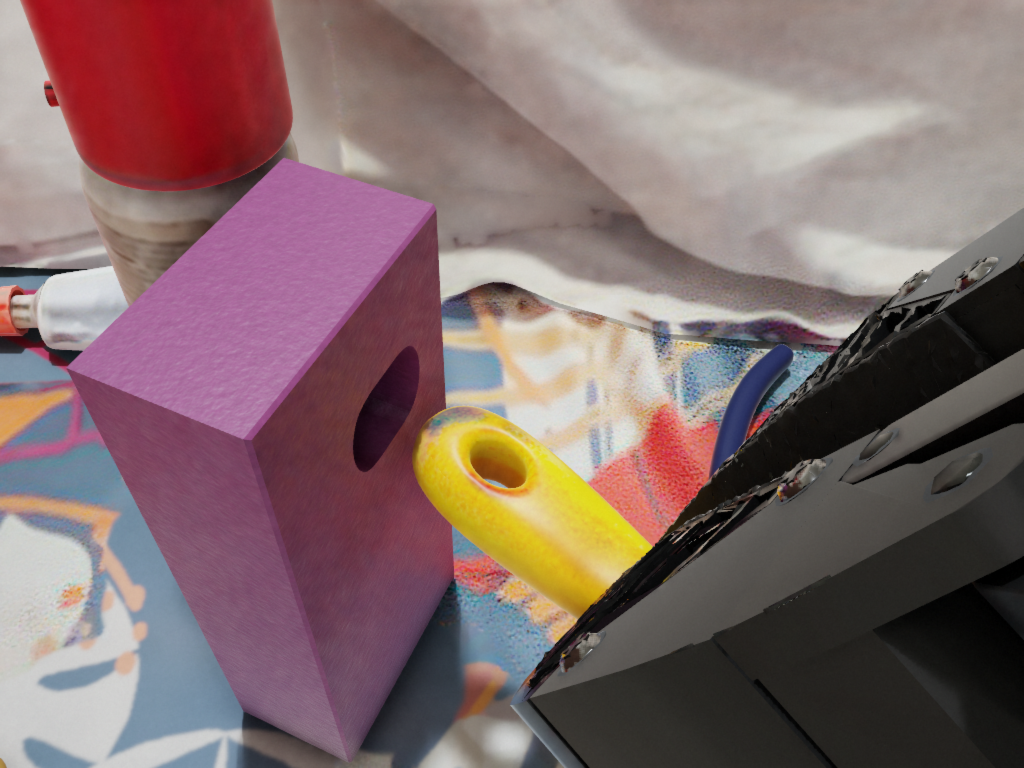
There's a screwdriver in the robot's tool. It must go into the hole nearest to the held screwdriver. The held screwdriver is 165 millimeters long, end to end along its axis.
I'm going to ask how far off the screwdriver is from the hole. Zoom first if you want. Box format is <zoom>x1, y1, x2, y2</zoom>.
<zoom>210, 250, 690, 730</zoom>
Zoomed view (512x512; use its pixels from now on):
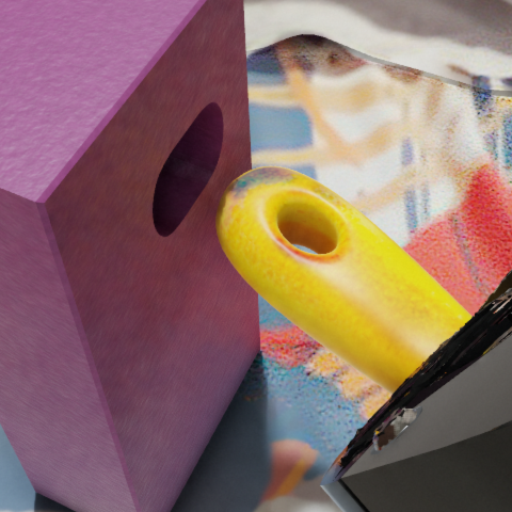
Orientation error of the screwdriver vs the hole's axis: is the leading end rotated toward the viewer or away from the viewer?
away
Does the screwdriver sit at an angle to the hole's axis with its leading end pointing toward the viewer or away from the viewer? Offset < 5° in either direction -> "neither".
away
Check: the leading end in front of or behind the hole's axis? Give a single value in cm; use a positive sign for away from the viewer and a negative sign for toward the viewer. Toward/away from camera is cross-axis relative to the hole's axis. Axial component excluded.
1.4
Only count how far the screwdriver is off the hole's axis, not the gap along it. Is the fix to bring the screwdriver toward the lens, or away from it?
Toward the lens, 14 mm.
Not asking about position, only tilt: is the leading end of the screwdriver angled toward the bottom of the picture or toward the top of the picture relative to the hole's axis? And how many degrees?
up, 17°
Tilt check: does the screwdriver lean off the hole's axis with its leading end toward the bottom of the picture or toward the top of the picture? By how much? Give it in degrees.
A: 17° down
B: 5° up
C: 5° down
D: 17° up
D
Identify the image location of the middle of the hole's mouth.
(189, 169)
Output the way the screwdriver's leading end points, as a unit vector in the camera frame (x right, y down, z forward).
[-0.74, -0.57, 0.36]
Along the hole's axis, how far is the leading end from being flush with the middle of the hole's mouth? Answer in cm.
0.2 cm
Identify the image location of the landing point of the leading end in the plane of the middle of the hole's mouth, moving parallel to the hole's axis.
(218, 182)
